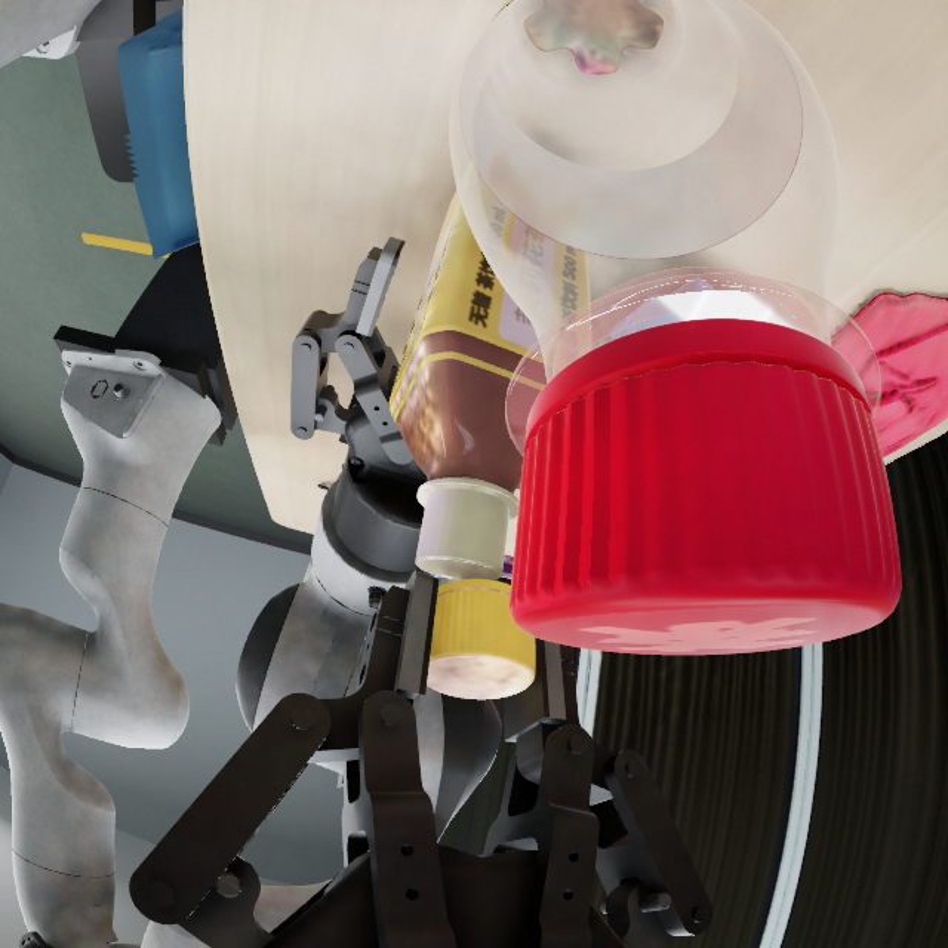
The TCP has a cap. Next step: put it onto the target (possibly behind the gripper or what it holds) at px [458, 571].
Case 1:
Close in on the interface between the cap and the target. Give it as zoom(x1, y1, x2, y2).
zoom(370, 520, 610, 760)
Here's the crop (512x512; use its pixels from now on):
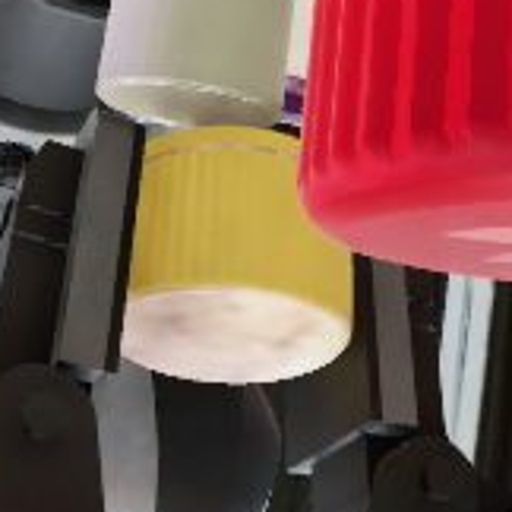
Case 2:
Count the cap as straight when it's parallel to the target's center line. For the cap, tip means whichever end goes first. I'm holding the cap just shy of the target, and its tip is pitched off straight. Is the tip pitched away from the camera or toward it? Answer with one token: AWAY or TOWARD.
AWAY
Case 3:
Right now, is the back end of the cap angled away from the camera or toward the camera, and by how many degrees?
Toward the camera, 23 degrees
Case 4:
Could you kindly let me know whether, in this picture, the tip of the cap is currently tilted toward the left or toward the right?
The tip is tilted toward the left.
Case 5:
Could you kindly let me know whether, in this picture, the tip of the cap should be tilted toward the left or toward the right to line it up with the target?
The tip should be tilted toward the right.
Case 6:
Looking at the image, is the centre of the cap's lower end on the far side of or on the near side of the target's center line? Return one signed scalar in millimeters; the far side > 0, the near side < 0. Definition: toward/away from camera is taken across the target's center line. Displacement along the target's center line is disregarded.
+2
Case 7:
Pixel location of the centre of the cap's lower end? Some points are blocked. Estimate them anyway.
[232, 192]
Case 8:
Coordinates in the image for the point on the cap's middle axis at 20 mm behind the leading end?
[224, 325]
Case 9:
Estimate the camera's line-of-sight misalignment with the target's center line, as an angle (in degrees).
77°
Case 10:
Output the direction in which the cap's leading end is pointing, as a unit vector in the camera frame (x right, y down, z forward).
[0.05, -0.66, 0.75]
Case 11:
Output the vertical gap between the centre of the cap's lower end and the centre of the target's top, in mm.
10 mm
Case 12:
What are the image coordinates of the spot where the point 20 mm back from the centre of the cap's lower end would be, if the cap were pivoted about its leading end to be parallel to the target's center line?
[211, 337]
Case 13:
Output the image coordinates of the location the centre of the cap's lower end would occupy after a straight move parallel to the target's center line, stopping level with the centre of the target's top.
[241, 122]
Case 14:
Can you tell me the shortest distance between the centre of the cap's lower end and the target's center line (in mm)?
8 mm
